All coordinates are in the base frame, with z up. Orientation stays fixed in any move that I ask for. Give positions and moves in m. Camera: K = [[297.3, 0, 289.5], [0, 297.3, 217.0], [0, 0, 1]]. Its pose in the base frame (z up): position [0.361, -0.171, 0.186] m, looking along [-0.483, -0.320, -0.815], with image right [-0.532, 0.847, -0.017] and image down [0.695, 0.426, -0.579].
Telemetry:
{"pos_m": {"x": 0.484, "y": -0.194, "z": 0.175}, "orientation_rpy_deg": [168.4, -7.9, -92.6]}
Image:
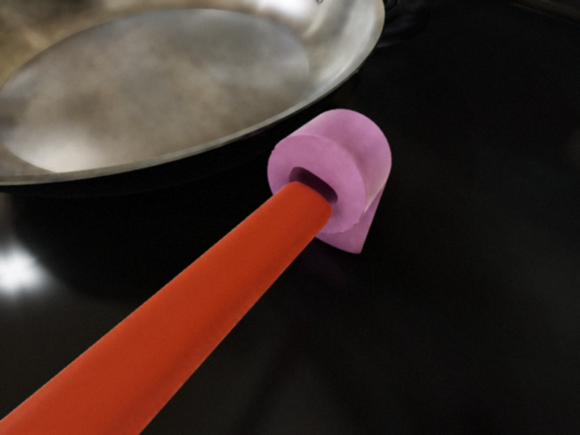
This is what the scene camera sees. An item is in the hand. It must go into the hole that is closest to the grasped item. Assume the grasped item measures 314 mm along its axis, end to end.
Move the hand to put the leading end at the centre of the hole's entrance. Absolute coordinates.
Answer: {"x": 0.481, "y": -0.196, "z": 0.175}
